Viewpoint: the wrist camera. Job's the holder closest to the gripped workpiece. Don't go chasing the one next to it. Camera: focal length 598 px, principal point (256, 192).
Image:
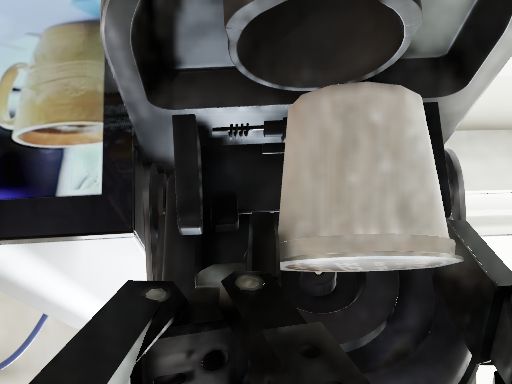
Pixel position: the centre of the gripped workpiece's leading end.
(354, 105)
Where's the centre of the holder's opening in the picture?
(319, 45)
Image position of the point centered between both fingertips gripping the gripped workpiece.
(352, 246)
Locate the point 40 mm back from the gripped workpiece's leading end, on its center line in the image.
(362, 249)
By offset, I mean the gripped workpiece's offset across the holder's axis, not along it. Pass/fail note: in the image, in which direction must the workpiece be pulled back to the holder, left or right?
Left
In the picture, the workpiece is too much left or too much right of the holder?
Too much right
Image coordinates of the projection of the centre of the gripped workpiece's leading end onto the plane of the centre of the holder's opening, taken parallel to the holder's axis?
(347, 54)
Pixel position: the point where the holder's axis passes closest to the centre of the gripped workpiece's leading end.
(326, 97)
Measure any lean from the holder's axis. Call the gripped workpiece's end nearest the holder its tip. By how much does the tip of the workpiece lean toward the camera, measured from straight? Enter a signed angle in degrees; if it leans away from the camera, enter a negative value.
8°
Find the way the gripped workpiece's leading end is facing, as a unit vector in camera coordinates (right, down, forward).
[-0.02, -0.98, 0.20]
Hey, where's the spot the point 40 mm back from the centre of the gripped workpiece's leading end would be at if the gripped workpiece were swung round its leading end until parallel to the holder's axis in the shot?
(374, 244)
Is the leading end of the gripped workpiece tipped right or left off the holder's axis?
Right
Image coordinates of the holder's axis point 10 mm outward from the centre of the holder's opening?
(323, 76)
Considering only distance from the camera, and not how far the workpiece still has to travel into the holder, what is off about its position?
It is too far from the camera
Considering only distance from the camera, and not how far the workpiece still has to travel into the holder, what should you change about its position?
Move it closer to the camera
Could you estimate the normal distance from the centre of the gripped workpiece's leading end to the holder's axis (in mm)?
10.3 mm
